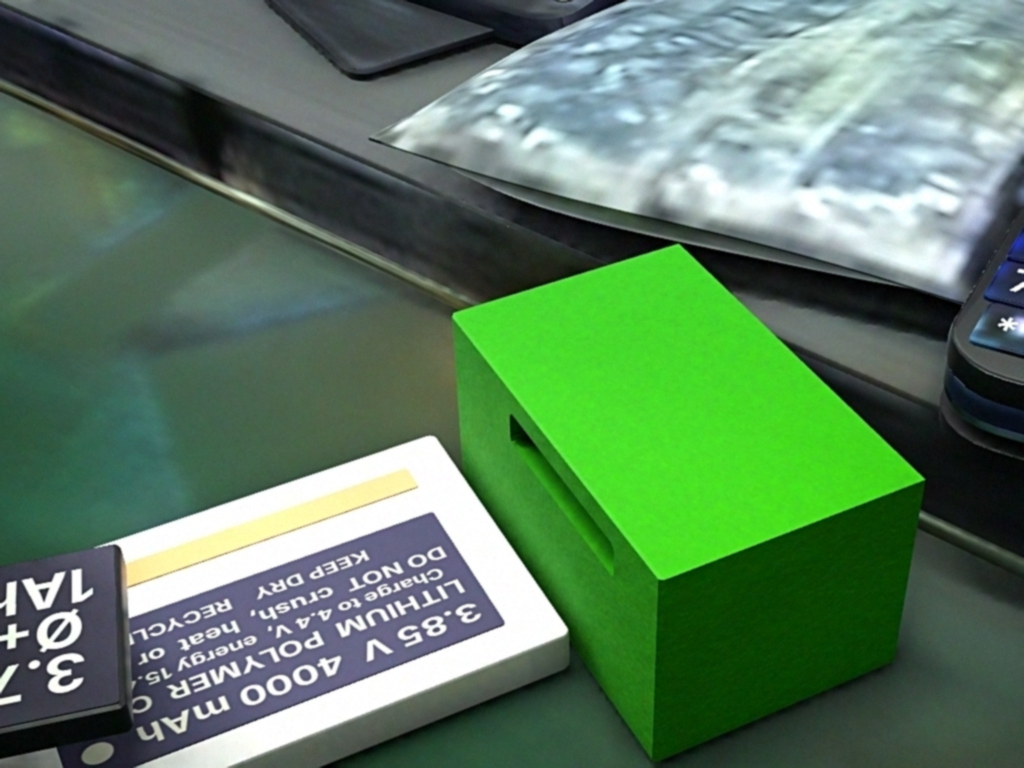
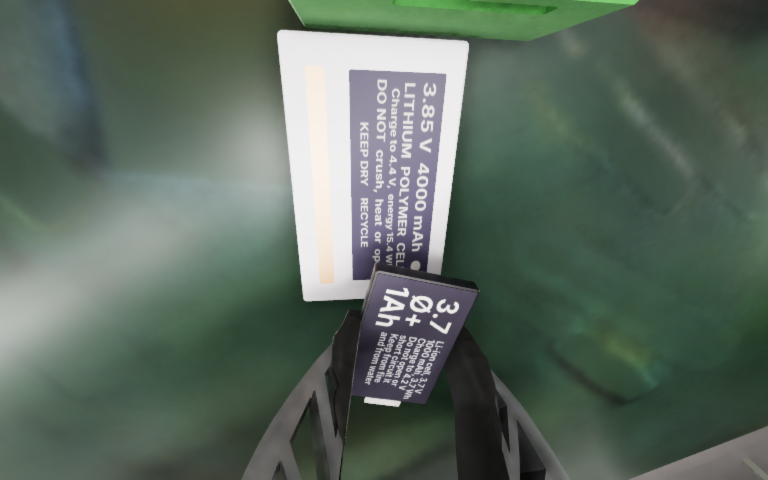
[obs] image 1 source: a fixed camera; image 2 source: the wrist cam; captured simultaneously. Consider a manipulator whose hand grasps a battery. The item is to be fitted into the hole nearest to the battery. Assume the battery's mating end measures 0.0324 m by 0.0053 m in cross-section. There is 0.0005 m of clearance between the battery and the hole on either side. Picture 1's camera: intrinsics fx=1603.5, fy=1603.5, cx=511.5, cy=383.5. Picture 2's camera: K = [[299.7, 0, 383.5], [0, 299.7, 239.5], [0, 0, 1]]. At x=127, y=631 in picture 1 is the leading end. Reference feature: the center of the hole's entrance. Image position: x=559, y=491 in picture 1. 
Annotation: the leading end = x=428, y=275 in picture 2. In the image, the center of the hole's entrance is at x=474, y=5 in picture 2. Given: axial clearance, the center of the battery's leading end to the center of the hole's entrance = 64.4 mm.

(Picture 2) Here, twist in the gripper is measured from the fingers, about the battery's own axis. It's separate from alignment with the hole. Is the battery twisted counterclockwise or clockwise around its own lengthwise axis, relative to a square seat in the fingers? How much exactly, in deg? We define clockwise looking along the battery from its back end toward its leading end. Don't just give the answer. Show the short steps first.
Across its leading end, its midline runs from x=375, y=265 to x=478, y=285
Square in the fingers, that would run from x=375, y=265 to x=479, y=286
So it's rolled about 0°
Answer: 0°

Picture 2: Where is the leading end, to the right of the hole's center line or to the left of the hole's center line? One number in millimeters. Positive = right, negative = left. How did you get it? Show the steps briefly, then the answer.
Leading end at x=428, y=275, hole at x=474, y=5
Gap along the axis ≈ 64.4 mm
Pushed straight in, it lands at x=458, y=6
Its miss has a component of 16.3 px left
Scale that way ≈ 5.02 px/mm
Offset = 16.3 / 5.02 = 3.2 mm
Answer: -3.2

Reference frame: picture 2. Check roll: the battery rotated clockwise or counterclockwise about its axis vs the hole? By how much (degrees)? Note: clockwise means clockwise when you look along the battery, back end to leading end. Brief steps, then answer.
Across its leading end, its midline runs from x=375, y=265 to x=478, y=285
Matched to the hole, that would run from x=375, y=266 to x=478, y=284
So it's rolled about 2° counterclockwise
Answer: 2° counterclockwise
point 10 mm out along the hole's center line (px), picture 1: x=497, y=512
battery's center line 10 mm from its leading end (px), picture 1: x=52, y=646
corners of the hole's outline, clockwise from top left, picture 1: x=509, y=410, x=614, y=546, x=613, y=578, x=510, y=441
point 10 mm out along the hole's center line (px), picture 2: x=467, y=62
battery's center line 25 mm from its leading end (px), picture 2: x=404, y=339
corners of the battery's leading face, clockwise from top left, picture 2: x=375, y=260, x=476, y=281, x=482, y=290, x=375, y=270
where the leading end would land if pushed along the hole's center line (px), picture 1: x=549, y=482
